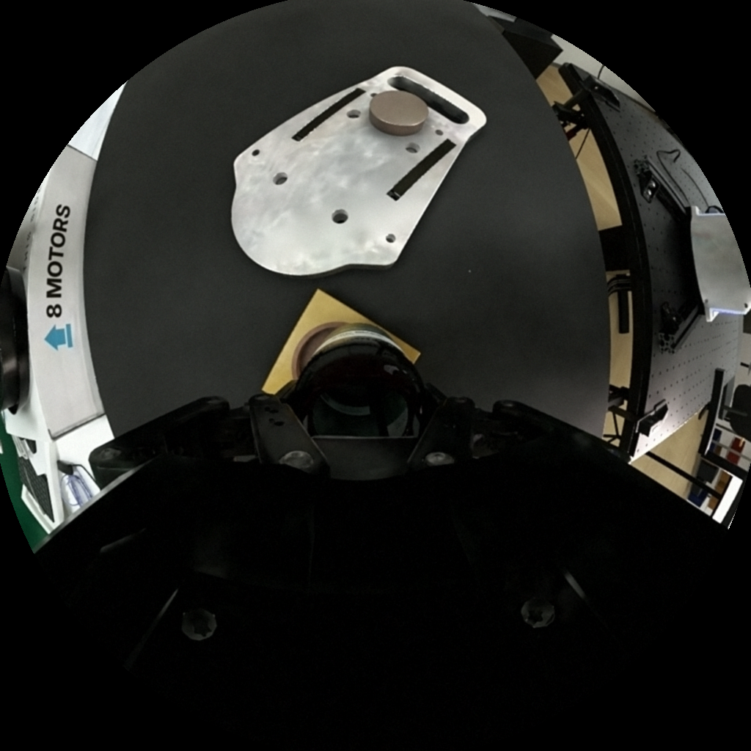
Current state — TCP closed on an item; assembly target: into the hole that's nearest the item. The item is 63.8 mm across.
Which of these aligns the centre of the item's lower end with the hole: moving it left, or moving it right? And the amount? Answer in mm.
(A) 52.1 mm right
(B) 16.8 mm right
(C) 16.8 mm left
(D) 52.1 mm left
C
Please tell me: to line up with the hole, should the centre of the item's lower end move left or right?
Left
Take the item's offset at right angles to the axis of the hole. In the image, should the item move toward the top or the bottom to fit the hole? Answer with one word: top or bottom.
bottom
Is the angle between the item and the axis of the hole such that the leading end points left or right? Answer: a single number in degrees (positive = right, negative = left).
0
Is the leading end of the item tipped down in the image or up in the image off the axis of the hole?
Up
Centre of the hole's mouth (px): (337, 369)
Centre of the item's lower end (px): (358, 363)
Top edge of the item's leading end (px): (358, 324)
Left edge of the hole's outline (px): (296, 369)
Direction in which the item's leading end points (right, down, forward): [-0.07, -0.29, 0.96]
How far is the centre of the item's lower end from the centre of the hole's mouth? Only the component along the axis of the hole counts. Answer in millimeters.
Unclear from nearly end-on: roughly 0 to 10 mm. A look from the side would settle it.
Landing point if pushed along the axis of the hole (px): (358, 362)
